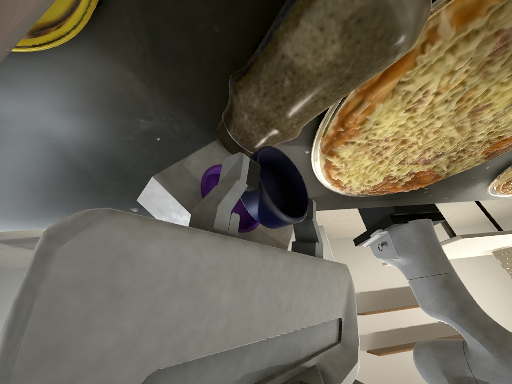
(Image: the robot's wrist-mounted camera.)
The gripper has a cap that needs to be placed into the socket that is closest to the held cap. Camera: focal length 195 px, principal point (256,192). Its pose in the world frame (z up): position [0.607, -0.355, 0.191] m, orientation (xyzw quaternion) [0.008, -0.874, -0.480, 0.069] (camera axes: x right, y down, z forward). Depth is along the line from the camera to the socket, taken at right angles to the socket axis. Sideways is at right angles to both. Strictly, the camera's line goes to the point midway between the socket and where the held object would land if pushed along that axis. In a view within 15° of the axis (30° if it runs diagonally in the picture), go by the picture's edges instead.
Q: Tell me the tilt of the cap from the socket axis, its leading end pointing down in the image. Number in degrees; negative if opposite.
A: -5
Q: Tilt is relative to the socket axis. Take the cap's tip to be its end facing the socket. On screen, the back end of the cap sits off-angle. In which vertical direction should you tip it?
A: Up
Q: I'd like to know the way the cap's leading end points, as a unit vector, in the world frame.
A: [0.63, 0.78, -0.08]
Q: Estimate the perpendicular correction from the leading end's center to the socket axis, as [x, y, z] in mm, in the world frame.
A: [1.9, -1.4, -13.5]
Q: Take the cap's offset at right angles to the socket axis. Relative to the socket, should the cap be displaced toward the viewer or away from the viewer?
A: Away from the viewer
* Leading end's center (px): (264,192)
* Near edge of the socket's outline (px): (212,211)
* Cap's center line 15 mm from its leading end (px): (280,184)
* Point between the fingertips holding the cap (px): (277,180)
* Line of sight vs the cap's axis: 54 degrees
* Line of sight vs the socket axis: 48 degrees
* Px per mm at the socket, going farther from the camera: 0.8
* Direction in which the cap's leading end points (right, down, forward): [-0.69, 0.38, 0.61]
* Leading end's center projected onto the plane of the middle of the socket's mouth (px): (238,210)
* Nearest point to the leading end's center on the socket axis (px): (260,177)
